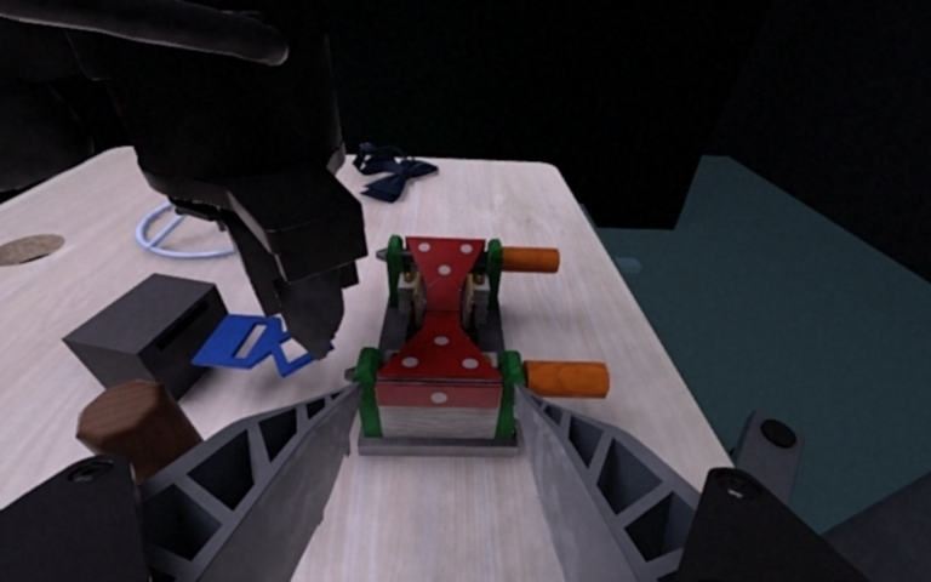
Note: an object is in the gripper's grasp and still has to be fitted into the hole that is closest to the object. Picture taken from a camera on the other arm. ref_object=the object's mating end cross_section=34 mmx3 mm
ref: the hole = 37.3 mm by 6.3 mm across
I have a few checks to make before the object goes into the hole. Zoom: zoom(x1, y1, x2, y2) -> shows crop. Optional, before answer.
zoom(40, 150, 380, 490)
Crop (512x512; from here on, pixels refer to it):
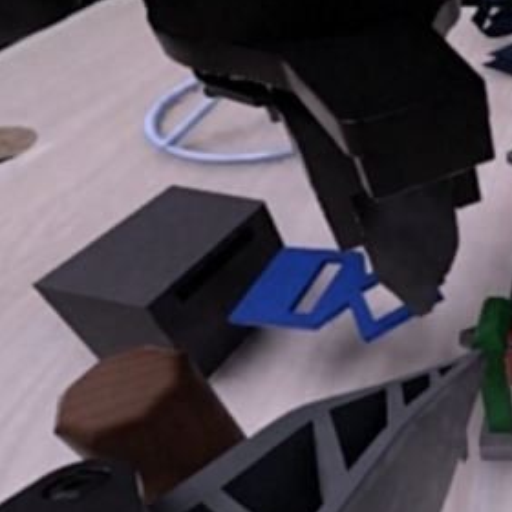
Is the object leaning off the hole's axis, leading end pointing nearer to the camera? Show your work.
If it were straight, the object would be seen about 52° from end-on
It's seen about 46° from end-on
Its rear end leans 52 - 46 = 6° nearer to the camera, so its leading end points further from the camera
=> No
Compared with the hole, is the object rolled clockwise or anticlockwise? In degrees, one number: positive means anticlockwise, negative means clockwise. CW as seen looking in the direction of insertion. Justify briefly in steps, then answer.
Across its leading end, its midline runs from (229, 321) to (285, 248)
Matched to the hole, that would run from (225, 317) to (288, 252)
So it's rolled about 8° anticlockwise
=> 8
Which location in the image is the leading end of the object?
(259, 282)
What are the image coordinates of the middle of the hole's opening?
(217, 262)
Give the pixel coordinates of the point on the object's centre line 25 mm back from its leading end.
(317, 287)
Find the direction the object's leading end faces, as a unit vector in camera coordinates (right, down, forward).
[-0.98, -0.04, 0.20]
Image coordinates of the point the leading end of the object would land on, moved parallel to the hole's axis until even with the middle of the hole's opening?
(214, 274)
